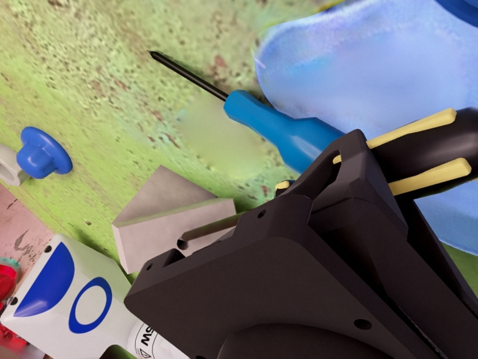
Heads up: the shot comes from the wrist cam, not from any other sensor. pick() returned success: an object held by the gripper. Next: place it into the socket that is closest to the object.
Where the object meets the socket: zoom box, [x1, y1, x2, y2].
[140, 170, 240, 270]
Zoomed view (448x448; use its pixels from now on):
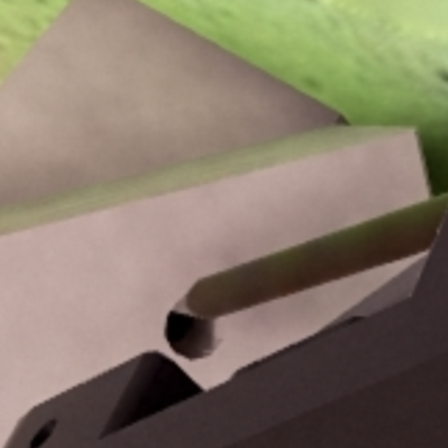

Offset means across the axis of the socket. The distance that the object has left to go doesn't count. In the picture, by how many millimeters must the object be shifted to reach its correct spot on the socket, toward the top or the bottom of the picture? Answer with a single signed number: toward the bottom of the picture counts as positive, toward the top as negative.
+3.2 mm

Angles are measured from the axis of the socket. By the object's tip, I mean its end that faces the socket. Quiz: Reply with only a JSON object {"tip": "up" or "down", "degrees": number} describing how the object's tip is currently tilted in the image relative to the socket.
{"tip": "down", "degrees": 14}

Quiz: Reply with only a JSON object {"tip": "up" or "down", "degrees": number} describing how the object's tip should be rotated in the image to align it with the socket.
{"tip": "up", "degrees": 14}

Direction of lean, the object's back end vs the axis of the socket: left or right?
Right

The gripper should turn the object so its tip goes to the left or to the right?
So the tip goes to the right.
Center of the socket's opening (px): [194, 328]
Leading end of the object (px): [171, 310]
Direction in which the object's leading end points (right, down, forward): [-0.62, 0.26, 0.74]

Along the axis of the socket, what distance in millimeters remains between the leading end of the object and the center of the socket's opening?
Hard to tell from nearly end-on: roughly 0 to 16 mm. A look from the side would help.
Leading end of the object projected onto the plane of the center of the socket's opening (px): [162, 306]
